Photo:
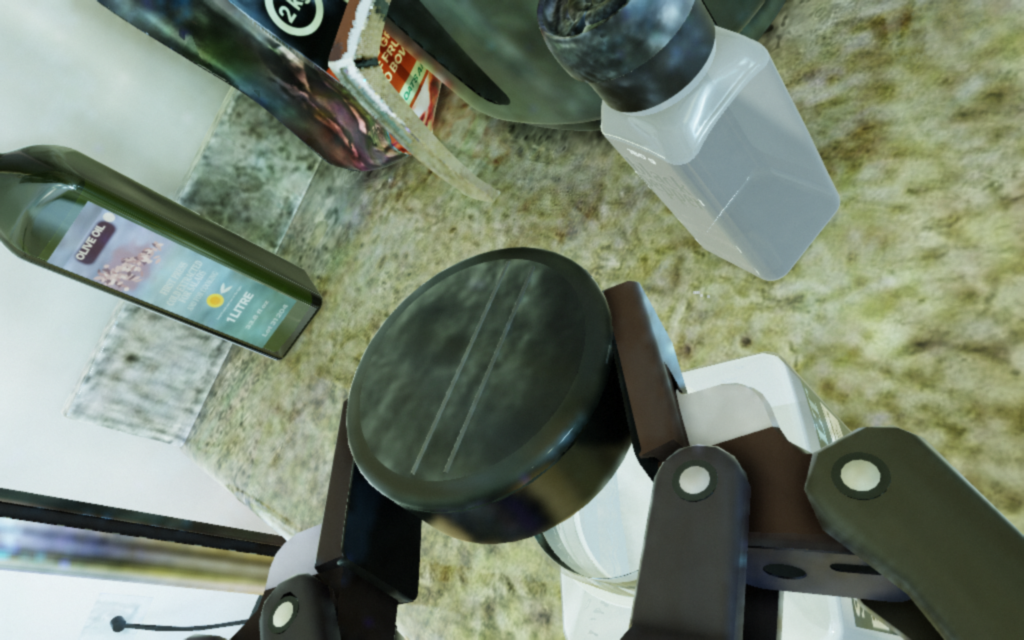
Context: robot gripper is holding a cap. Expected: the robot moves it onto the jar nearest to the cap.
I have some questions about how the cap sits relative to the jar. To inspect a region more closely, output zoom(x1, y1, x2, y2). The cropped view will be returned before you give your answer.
zoom(220, 70, 790, 640)
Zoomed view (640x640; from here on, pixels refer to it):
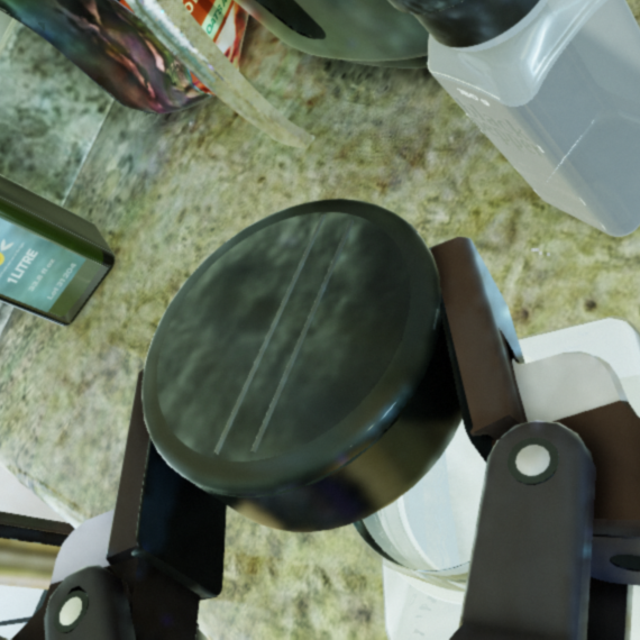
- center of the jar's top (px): [428, 450]
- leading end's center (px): [329, 381]
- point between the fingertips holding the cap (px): [315, 325]
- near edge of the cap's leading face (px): [455, 438]
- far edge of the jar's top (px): [344, 412]
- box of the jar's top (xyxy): [334, 339, 542, 578]
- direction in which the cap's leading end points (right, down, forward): [0.45, 0.57, 0.69]
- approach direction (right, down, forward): [0.61, 0.38, 0.70]
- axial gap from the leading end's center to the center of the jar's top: 31 mm
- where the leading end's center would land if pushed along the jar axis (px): [418, 423]
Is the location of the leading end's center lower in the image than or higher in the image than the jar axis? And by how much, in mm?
higher, 4 mm
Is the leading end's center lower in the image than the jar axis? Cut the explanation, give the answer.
no
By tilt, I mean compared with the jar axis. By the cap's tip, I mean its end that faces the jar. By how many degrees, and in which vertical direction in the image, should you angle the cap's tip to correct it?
14° up
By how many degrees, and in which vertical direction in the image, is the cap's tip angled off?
14° down
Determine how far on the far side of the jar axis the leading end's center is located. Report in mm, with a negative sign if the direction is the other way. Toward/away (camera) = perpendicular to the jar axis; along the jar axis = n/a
5
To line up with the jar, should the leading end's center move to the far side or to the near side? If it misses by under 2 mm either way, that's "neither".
near side
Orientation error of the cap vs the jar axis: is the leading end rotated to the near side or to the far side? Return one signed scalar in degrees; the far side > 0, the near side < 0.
4
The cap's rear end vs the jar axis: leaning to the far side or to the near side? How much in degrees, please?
near side, 4 degrees
